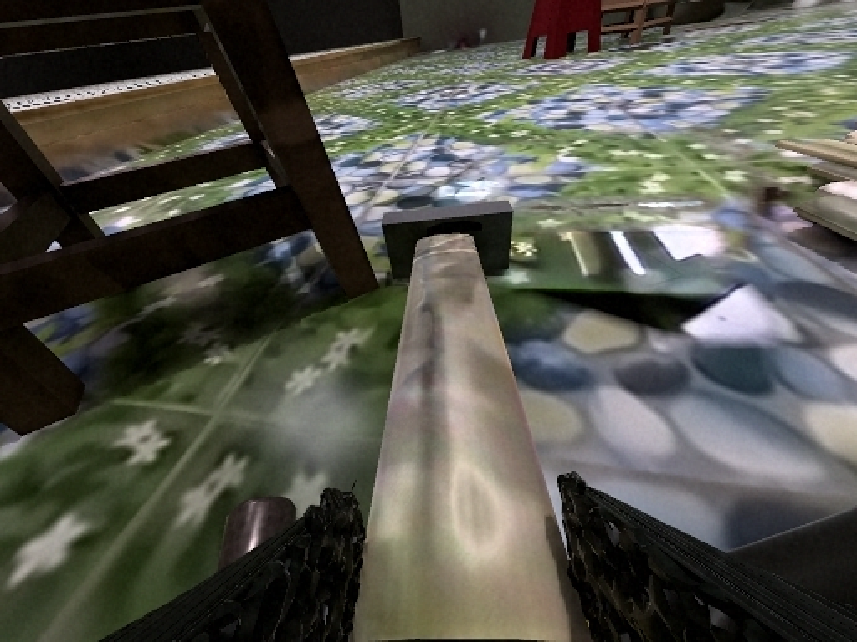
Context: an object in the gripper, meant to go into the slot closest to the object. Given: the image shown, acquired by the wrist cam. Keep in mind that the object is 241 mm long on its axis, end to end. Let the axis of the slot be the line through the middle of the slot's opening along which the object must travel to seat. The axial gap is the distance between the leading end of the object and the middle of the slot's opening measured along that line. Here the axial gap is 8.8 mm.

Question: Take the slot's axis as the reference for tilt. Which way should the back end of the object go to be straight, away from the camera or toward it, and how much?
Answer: Away from the camera, 11 degrees.

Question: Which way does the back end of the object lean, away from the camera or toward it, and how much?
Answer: Toward the camera, 11 degrees.

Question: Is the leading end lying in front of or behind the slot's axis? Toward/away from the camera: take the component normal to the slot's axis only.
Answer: Behind

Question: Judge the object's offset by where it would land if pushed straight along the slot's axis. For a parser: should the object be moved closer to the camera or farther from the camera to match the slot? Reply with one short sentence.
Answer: It should be moved closer to the camera.

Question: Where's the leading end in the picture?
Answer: [444, 239]

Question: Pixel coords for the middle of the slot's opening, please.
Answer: [453, 227]

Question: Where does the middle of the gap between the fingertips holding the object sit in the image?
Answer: [456, 513]

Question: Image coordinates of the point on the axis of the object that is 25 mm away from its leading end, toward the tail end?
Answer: [445, 249]

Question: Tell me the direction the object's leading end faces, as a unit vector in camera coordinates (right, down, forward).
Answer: [0.03, -0.53, 0.85]

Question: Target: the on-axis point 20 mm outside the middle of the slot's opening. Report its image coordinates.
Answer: [455, 239]

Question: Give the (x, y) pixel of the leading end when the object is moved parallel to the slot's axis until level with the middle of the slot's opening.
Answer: [444, 234]
